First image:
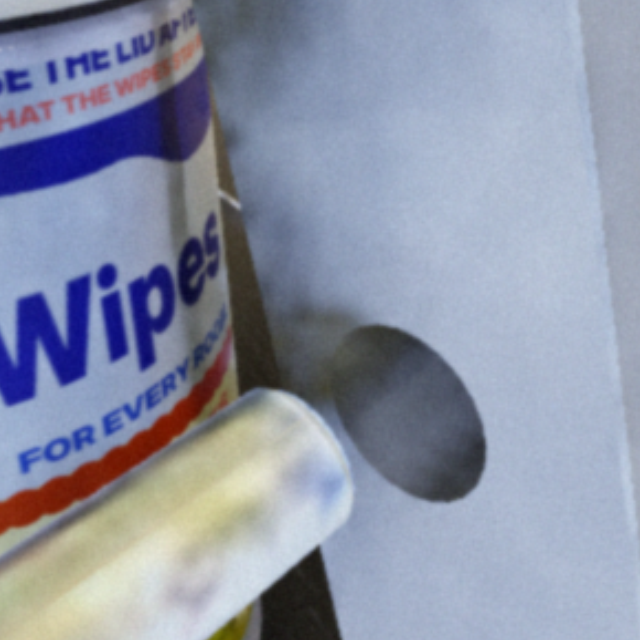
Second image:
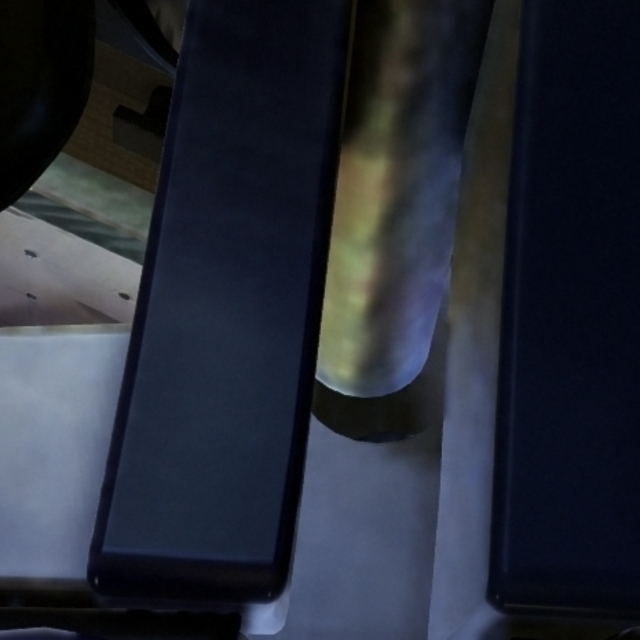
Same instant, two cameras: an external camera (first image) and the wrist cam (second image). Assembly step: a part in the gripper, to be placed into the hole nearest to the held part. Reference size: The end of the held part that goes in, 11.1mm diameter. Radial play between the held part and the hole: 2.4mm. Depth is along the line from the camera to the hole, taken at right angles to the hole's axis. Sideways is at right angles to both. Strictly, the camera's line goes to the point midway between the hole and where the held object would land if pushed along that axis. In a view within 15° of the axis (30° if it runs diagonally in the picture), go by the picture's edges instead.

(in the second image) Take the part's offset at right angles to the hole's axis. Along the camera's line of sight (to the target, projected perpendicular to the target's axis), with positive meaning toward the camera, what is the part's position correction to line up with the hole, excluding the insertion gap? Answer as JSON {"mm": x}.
{"mm": -4}

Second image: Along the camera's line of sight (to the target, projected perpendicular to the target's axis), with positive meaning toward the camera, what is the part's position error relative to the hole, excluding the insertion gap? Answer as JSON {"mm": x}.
{"mm": 4}

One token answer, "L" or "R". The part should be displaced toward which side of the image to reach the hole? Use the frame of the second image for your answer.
R

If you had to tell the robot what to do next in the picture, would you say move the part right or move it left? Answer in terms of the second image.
I'd say move it right.

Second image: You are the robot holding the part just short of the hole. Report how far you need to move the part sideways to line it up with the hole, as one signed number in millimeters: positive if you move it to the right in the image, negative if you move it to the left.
+1 mm

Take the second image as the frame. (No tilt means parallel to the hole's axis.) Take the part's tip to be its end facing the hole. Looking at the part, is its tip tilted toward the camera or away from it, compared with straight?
toward

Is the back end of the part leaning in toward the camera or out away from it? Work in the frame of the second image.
away

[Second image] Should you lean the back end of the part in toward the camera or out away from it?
toward

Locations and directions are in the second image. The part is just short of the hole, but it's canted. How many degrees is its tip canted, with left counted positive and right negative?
+7°

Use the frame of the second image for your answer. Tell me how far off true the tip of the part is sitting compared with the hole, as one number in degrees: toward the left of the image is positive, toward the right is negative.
7°
